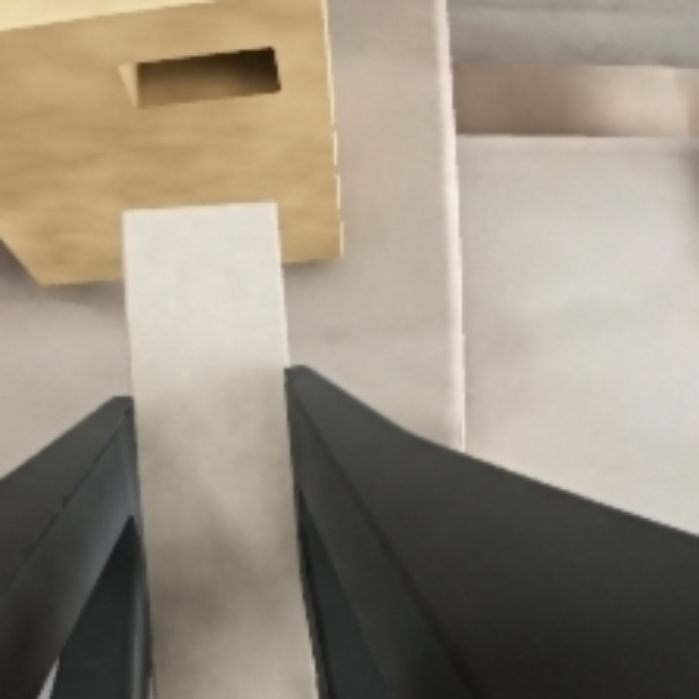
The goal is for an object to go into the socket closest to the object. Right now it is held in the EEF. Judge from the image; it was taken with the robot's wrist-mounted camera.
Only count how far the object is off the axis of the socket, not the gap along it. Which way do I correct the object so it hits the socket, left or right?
right
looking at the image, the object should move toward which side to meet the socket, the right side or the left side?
the right side
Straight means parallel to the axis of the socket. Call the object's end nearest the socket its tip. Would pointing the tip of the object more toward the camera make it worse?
Yes
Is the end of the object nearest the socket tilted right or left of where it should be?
left
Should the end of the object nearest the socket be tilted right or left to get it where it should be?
right
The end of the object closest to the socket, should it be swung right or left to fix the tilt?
It should be swung right.
